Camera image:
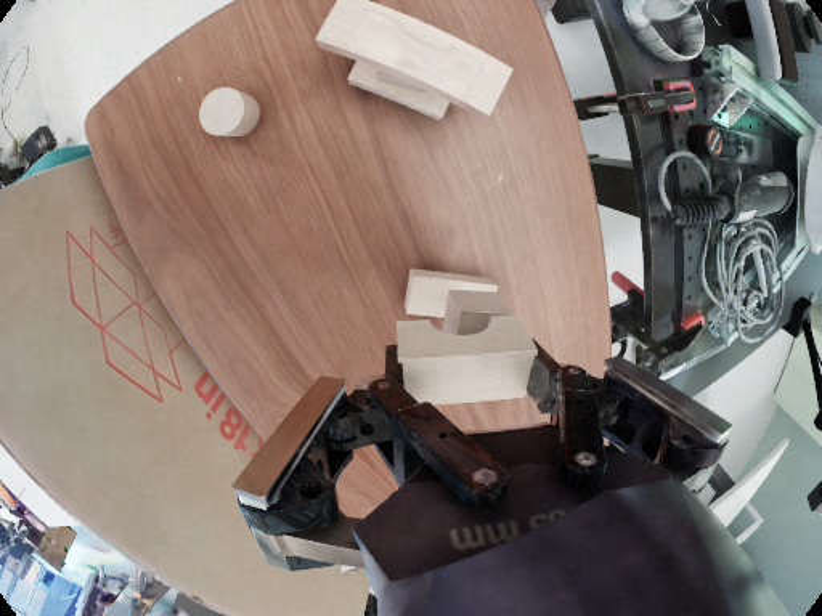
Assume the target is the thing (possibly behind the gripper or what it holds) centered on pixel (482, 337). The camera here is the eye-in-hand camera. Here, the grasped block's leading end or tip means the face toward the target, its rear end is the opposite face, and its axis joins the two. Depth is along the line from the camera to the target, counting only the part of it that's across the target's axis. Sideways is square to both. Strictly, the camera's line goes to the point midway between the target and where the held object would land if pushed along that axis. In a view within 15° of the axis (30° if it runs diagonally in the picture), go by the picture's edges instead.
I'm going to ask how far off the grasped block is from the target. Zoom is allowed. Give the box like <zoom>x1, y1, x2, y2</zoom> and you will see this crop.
<zoom>360, 240, 570, 450</zoom>
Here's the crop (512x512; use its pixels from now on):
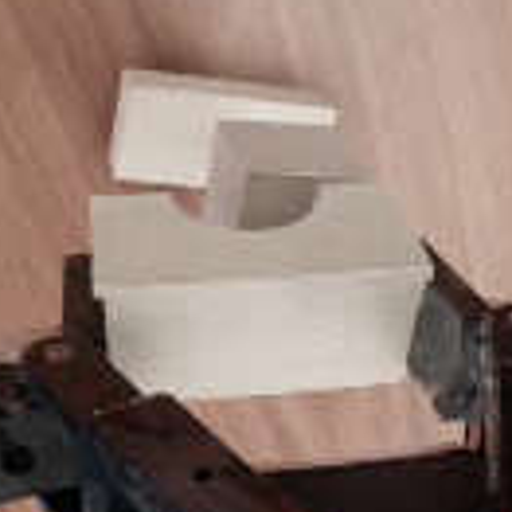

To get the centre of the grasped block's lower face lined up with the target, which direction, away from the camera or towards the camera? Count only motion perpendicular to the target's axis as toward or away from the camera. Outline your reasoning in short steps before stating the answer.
Leading end at (238, 247), target at (299, 237)
Gap along the axis ≈ 3.5 mm
Pushed straight on, it lands at (234, 238)
Its miss has a component of 27.9 px towards the camera
Scale that way ≈ 3.84 px/mm
Offset = 27.9 / 3.84 = 7.3 mm
Answer: away

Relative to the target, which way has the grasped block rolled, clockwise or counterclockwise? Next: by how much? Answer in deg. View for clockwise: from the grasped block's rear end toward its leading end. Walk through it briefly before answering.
Across its leading end, its midline runs from (91, 254) to (377, 239)
Matched to the target, that would run from (92, 241) to (374, 251)
So it's rolled about 6° counterclockwise
Answer: counterclockwise, 6 degrees

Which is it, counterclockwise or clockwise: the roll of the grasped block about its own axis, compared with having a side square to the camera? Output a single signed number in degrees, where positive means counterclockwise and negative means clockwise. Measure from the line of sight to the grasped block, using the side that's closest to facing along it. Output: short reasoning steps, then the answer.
Across its leading end, its midline runs from (91, 254) to (377, 239)
Square to the camera, that would run from (99, 286) to (377, 206)
So it's rolled about 17° clockwise
Answer: -17

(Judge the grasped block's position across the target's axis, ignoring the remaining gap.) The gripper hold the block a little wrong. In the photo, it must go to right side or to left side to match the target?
Right side

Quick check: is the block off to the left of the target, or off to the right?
It's off to the left.

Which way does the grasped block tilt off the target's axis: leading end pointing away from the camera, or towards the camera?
towards

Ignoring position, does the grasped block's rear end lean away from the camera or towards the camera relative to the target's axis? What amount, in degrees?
away, 3 degrees

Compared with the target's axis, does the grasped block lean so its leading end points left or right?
right

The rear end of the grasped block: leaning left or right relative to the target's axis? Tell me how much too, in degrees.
left, 5 degrees
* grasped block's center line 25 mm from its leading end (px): (261, 326)
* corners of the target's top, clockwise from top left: (244, 171), (375, 175), (346, 294), (223, 295)
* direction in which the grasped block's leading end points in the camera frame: [-0.06, -0.51, 0.86]
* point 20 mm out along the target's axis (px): (328, 288)
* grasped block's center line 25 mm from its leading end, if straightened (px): (269, 317)
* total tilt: 6 degrees
